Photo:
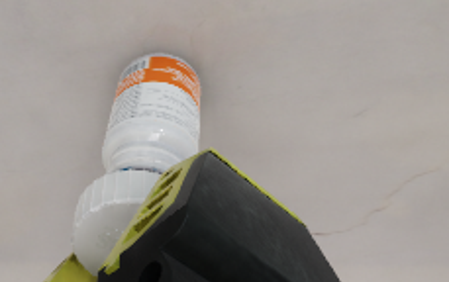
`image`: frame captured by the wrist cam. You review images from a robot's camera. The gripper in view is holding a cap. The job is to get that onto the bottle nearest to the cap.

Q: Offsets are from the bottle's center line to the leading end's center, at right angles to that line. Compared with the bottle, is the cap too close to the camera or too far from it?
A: Too close
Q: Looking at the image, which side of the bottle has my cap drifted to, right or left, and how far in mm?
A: Left, 2.1 mm
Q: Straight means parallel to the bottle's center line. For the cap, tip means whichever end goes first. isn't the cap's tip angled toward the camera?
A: no
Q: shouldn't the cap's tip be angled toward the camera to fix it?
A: yes
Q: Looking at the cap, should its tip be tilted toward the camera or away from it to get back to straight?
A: toward
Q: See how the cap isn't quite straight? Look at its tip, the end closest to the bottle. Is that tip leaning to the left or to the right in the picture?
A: Left
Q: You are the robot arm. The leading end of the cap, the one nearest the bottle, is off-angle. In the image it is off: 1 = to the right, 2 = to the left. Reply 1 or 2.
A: 2
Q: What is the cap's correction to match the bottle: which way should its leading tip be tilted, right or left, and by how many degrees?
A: Right, 4.3 degrees
